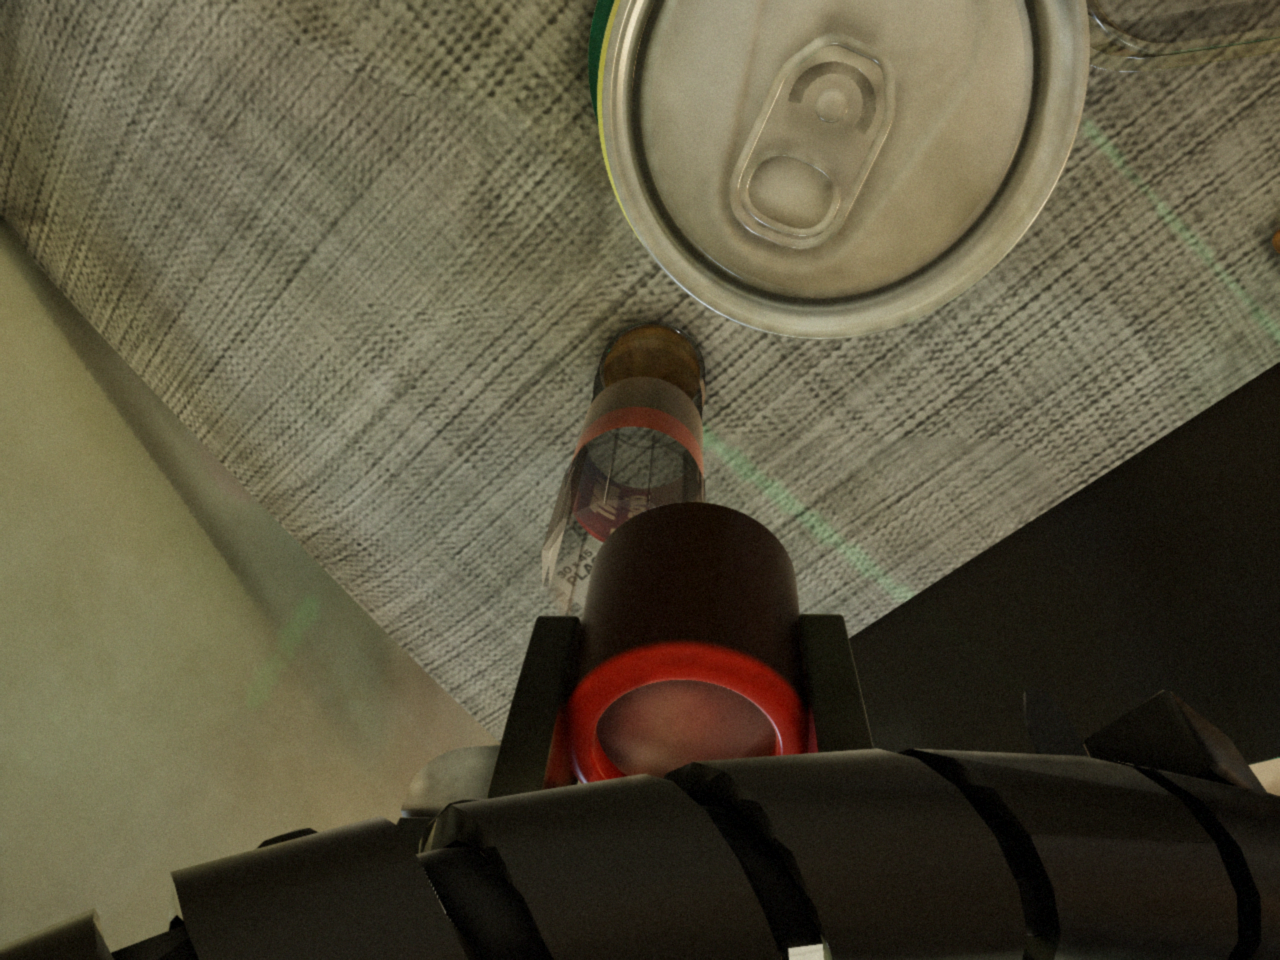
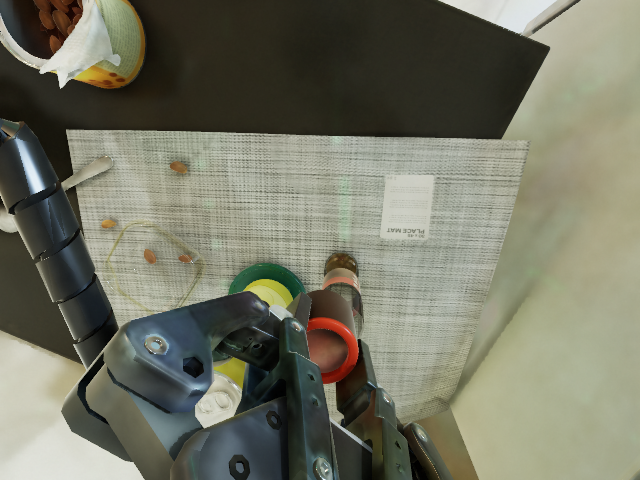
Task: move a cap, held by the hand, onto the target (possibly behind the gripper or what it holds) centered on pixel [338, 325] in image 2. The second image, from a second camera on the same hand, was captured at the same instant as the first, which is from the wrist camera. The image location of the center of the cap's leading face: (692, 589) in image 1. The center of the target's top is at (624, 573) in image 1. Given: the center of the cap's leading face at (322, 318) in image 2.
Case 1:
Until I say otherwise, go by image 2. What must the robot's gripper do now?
Swing the cap's back end 3° left and 2° away from the camera, pivoting on its leading end. Shift the cap 10.9 mm right and 7.3 mm away from the camera. Then guide it straight on.
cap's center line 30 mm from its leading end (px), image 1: (690, 707)
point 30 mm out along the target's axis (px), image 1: (612, 673)
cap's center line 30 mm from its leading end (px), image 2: (319, 345)
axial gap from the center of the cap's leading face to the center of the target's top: 6.5 mm
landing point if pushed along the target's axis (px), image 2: (323, 313)
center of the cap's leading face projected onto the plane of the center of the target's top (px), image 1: (692, 570)
